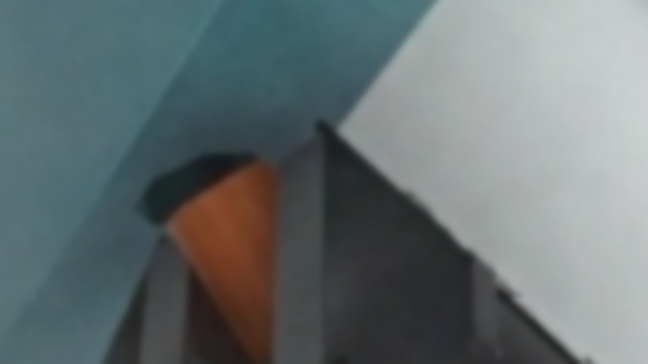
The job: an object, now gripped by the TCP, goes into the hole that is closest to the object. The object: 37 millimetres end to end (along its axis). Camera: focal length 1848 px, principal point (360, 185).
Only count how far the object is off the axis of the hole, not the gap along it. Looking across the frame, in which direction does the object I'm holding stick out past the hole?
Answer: To the right.

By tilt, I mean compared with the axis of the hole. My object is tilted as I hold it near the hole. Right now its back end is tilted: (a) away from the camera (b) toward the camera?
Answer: a

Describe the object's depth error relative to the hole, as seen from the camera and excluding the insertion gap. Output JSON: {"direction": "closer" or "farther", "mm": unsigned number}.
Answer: {"direction": "closer", "mm": 6.6}

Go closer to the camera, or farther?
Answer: Farther.

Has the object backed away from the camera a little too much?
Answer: No

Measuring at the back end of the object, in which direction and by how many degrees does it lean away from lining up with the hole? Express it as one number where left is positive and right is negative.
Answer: -12°
